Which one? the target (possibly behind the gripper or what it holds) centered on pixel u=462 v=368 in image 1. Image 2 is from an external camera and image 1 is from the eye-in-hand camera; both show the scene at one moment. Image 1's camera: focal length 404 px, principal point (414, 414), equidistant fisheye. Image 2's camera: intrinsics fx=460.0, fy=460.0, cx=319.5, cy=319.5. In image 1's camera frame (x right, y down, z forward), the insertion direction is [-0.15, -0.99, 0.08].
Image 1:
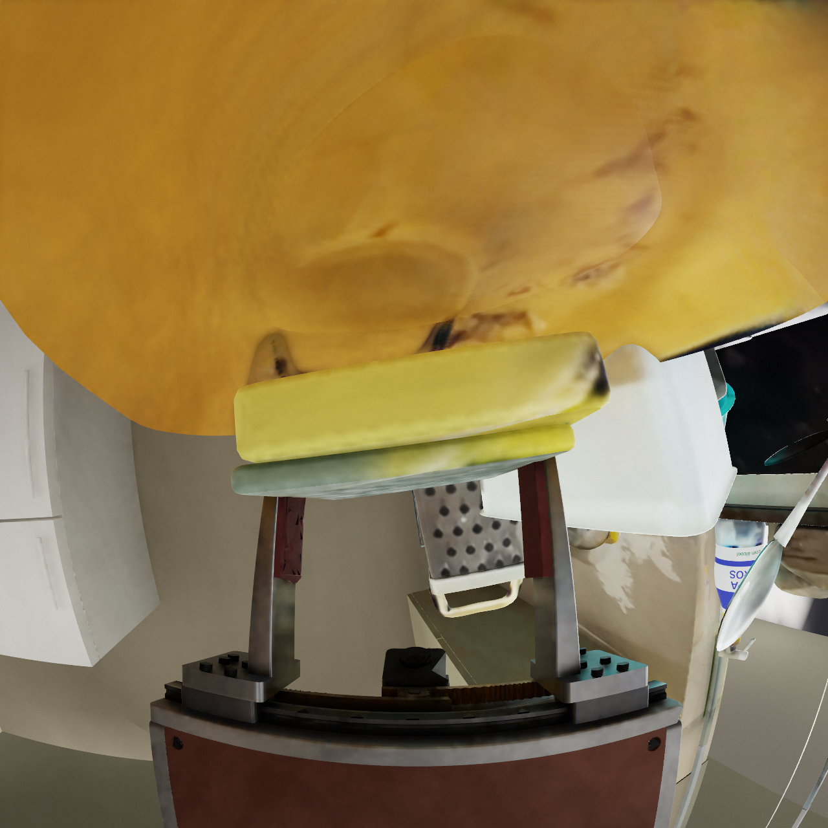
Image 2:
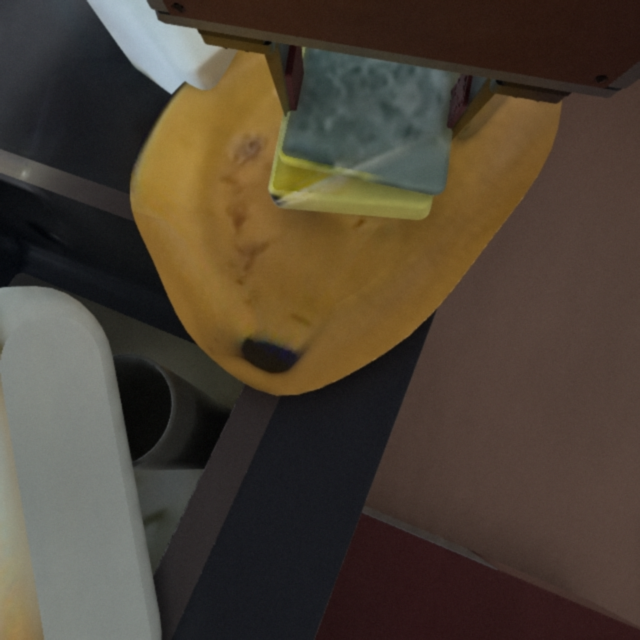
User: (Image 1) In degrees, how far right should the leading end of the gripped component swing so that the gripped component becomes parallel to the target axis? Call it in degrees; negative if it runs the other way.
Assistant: 1
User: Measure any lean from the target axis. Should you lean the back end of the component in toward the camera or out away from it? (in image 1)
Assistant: away
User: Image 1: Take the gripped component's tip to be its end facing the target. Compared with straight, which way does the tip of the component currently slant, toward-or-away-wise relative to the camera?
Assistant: Away from the camera
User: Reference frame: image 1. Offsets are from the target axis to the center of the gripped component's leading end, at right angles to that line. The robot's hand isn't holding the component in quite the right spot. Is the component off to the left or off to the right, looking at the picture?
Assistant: It's off to the left.
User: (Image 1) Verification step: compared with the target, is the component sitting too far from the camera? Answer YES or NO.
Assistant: YES
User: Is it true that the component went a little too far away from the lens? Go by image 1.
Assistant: Yes
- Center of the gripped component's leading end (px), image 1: (416, 412)
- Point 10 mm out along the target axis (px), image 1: (467, 400)
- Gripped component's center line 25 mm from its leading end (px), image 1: (427, 484)
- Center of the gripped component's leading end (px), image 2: (366, 113)
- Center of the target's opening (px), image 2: (334, 147)
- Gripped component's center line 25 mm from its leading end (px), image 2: (365, 81)
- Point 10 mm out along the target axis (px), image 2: (333, 134)
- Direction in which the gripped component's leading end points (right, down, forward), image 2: [0.12, 0.20, 0.97]
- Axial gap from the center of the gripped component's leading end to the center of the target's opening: 10.1 mm
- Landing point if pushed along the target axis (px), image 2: (366, 127)
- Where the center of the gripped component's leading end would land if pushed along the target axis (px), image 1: (411, 383)
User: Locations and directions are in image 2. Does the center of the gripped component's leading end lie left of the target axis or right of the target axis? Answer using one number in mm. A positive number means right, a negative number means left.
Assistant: 18.5
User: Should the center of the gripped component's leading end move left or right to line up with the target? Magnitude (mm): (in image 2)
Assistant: Left, 18.5 mm
